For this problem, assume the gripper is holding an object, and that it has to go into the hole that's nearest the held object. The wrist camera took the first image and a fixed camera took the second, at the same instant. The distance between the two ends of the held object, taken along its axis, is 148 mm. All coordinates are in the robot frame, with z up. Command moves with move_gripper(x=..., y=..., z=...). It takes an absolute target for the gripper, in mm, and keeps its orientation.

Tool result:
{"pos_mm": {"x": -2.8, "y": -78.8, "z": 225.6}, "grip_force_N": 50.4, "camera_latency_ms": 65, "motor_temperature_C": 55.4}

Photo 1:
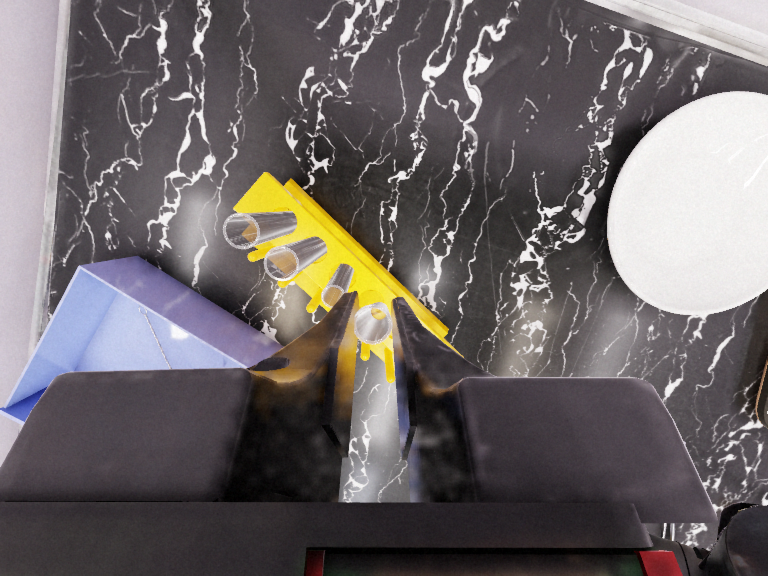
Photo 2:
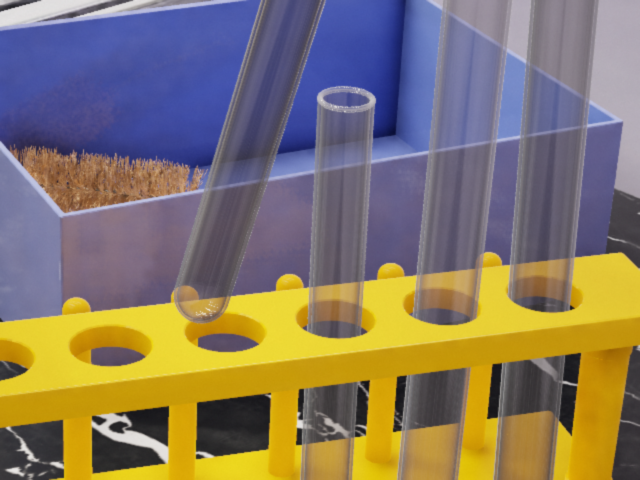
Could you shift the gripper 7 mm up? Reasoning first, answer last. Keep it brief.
Now at {"x": -2.8, "y": -78.8, "z": 225.6}
Move by {"x": 0.0, "y": 0.0, "z": 7.0}
x: -2.8 + 0.0 = -2.8
y: -78.8 + 0.0 = -78.8
z: 225.6 + 7.0 = 232.6
=> move_gripper(x=-2.8, y=-78.8, z=232.6)

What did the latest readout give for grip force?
50.4 N
